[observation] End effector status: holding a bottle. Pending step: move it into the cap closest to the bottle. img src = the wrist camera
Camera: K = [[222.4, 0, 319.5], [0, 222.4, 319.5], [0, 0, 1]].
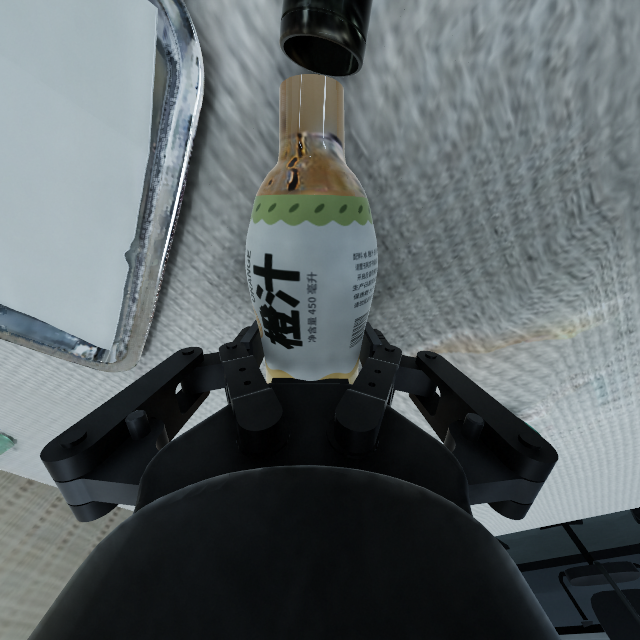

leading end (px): (311, 91)
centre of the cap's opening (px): (321, 58)
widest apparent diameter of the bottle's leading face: 65 px
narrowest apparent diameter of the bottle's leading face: 31 px
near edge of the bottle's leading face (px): (312, 73)
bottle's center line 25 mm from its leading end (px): (312, 165)
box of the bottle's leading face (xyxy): [279, 73, 344, 104]
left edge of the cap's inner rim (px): (283, 47)
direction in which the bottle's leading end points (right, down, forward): [0.01, -0.90, -0.44]
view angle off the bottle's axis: 71 deg
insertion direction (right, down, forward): [0.17, -0.83, -0.53]
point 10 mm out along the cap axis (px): (317, 94)
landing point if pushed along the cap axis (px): (315, 59)
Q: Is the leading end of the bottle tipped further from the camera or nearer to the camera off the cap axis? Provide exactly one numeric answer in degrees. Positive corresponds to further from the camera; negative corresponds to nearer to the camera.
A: 6
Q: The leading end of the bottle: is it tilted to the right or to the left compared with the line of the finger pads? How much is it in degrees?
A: 1 deg left
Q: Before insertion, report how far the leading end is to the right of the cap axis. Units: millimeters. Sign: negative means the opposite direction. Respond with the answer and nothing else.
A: -2.3
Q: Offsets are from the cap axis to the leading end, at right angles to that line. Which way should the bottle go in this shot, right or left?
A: It should go right.
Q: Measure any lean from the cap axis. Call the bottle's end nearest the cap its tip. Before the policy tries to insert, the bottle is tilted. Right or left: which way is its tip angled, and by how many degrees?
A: Left, 9 degrees
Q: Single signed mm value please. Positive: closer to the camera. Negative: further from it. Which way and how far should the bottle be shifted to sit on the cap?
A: 2.7
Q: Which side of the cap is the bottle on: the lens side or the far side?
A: the far side
